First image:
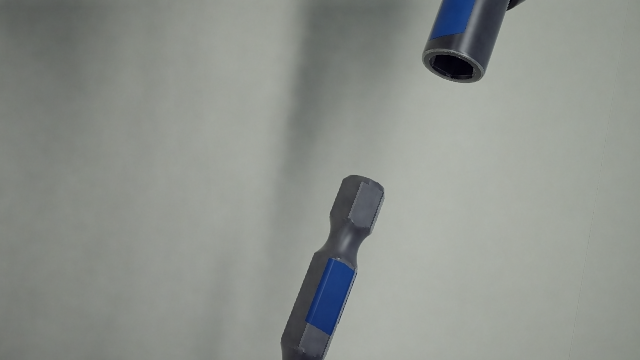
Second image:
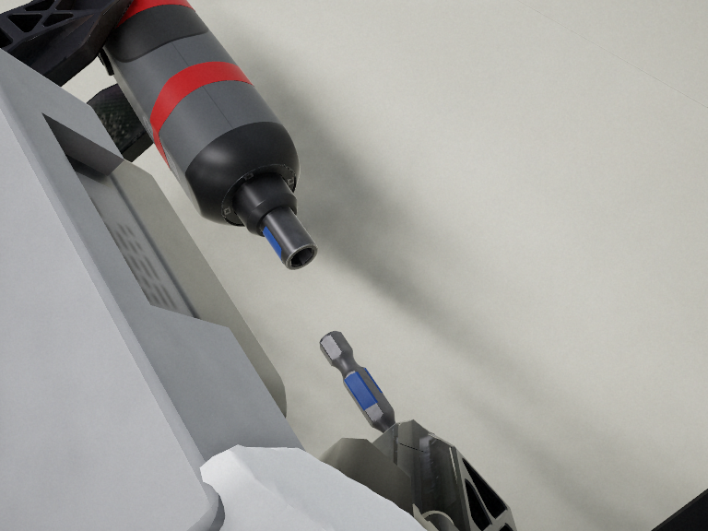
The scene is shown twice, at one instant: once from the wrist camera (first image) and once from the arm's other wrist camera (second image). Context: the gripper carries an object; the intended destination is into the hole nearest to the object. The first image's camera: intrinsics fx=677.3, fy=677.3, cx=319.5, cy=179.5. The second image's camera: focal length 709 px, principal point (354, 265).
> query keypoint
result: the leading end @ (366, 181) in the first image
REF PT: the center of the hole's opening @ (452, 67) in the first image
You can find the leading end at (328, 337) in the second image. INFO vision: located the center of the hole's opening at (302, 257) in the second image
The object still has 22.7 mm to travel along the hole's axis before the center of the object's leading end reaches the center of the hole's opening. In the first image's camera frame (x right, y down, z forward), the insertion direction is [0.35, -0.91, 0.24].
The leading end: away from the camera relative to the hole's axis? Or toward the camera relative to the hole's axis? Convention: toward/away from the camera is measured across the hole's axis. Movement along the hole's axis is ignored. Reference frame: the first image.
toward

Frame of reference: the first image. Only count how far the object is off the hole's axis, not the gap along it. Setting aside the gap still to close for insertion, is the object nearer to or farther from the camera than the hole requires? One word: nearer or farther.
nearer

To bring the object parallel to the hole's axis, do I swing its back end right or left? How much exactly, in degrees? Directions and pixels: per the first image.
right, 1°
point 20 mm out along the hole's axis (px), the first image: (411, 182)
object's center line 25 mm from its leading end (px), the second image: (381, 416)
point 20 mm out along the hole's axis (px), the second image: (340, 312)
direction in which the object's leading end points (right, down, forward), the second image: [-0.53, -0.73, 0.43]
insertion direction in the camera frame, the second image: [-0.53, -0.72, 0.45]
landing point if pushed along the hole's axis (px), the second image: (285, 273)
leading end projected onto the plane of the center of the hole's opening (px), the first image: (415, 48)

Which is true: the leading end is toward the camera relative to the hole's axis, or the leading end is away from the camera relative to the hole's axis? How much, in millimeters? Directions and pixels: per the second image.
away, 2.2 mm
